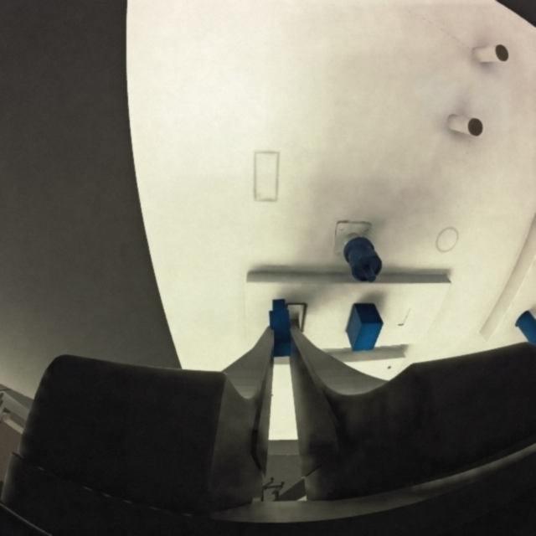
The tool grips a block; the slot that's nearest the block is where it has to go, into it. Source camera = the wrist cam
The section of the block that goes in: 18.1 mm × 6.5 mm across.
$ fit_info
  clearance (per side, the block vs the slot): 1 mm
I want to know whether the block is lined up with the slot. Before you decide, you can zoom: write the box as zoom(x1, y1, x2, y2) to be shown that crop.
zoom(230, 260, 330, 360)
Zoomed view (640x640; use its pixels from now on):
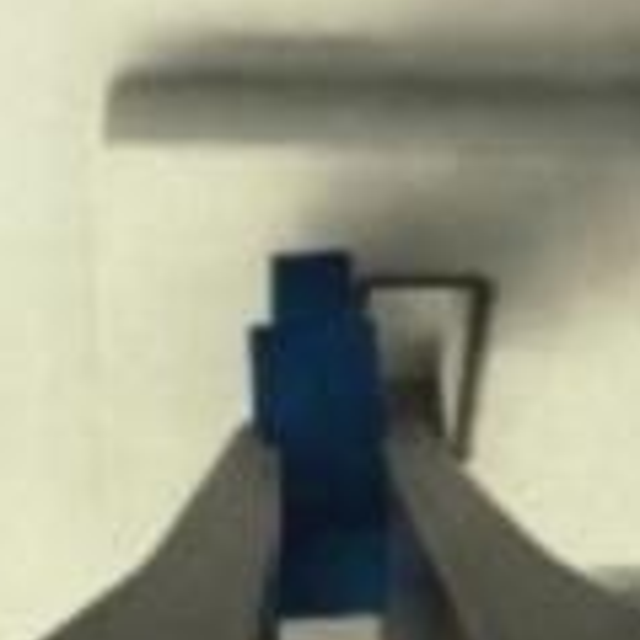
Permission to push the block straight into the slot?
No. Turn the block 7.9° clockwise, as seen from its back end. Move the block 7.2 mm right and 6.5 mm farther from the camera. Then push it straight in.
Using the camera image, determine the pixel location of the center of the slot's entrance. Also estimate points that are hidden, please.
(412, 379)
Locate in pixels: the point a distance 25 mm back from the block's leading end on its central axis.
(330, 567)
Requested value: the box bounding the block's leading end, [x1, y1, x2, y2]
[269, 246, 368, 414]
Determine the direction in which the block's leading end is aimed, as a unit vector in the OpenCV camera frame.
[0.01, -0.54, 0.84]
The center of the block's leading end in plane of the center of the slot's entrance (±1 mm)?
Yes
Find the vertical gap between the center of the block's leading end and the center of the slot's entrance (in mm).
0.3 mm
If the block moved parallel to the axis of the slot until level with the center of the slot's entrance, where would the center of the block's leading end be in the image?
(320, 331)
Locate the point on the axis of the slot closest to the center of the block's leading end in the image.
(413, 382)
